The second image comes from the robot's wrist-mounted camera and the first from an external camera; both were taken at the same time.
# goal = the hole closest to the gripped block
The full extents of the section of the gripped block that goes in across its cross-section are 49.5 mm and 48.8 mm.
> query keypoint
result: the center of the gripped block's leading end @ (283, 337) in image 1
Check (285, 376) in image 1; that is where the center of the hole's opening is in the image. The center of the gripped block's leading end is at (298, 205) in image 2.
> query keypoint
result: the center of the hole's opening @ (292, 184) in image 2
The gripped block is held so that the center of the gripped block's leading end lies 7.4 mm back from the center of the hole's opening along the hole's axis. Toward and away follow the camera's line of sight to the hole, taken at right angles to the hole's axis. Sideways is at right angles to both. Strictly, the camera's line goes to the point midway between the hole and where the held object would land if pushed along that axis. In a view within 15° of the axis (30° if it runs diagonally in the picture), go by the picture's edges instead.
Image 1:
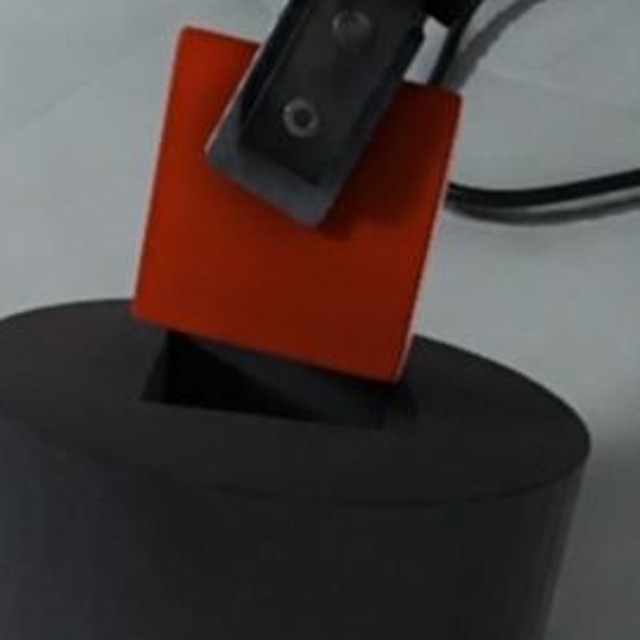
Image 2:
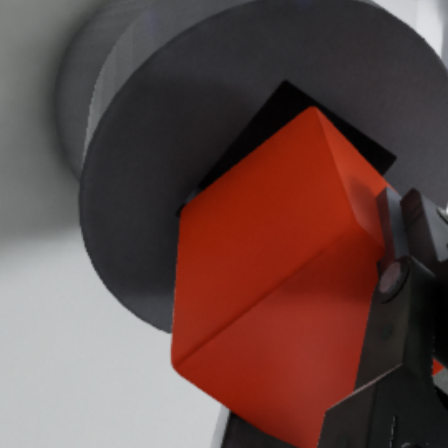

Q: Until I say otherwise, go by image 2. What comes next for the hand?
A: Tilt the gripped block's tail end 8 degrees to the right, pivoting on its leading end. Turn it 10 degrees anticlockwise, as seen from its tail end. Shift the gripped block 1.1 mm to the right and 2.0 mm nearer to the camera. Then push it straight in.

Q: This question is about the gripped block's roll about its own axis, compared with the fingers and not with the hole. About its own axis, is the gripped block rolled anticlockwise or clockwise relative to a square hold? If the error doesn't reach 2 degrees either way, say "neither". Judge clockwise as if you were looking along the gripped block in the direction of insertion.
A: Clockwise
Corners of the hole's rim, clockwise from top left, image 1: (168, 327), (398, 358), (426, 436), (139, 401)
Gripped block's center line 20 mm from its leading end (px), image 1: (305, 237)
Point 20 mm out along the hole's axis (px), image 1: (298, 277)
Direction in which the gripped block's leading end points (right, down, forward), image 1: [-0.23, 0.94, 0.24]
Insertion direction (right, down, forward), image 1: [-0.16, 0.92, 0.36]
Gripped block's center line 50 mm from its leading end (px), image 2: (331, 355)
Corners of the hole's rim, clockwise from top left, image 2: (284, 78), (398, 157), (299, 277), (173, 215)
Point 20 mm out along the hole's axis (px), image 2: (311, 225)
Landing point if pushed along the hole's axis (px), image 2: (291, 190)
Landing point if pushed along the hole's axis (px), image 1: (279, 373)
